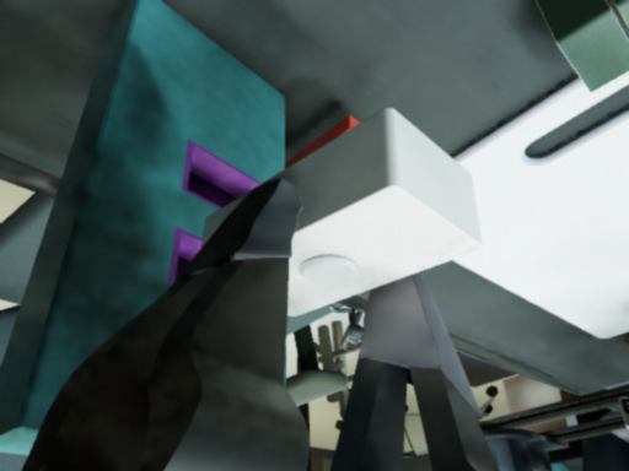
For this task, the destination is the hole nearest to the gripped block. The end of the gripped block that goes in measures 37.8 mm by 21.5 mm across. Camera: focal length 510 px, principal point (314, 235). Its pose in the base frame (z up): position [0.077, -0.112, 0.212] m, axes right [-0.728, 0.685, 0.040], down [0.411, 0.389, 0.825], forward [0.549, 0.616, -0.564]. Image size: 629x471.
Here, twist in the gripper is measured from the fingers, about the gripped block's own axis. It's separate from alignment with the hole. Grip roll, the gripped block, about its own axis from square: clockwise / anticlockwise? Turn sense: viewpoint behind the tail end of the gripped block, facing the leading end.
anticlockwise
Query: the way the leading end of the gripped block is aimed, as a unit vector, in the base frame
[0.99, 0.03, -0.10]
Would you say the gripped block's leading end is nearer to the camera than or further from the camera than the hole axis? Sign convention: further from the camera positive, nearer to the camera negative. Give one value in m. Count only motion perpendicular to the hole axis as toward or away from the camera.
-0.0084
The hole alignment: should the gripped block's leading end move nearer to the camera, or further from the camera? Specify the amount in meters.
further, 0.0084 m
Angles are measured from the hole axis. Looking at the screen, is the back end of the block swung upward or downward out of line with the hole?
downward
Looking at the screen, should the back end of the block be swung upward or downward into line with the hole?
upward
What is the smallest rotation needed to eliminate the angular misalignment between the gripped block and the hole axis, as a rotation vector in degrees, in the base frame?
[0, -6, -2]
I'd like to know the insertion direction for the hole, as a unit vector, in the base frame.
[1.00, 0.00, 0.00]
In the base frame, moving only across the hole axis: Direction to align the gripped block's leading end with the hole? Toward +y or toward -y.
+y
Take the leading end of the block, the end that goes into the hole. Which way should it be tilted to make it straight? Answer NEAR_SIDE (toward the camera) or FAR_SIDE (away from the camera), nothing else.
NEAR_SIDE
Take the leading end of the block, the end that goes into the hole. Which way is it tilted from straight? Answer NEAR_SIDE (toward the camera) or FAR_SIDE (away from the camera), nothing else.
FAR_SIDE
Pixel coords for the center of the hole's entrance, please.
(224, 279)
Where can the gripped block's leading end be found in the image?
(247, 270)
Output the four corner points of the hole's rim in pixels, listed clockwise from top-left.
(181, 232), (265, 271), (264, 324), (173, 290)
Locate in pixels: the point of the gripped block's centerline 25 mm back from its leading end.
(302, 244)
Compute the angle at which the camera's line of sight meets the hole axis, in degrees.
46 degrees
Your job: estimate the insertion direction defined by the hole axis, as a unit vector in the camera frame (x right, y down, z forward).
[-0.73, 0.41, 0.55]
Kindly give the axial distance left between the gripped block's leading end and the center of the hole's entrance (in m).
0.0193 m
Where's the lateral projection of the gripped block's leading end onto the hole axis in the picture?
(261, 258)
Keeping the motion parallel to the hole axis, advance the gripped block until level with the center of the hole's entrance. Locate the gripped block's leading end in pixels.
(210, 291)
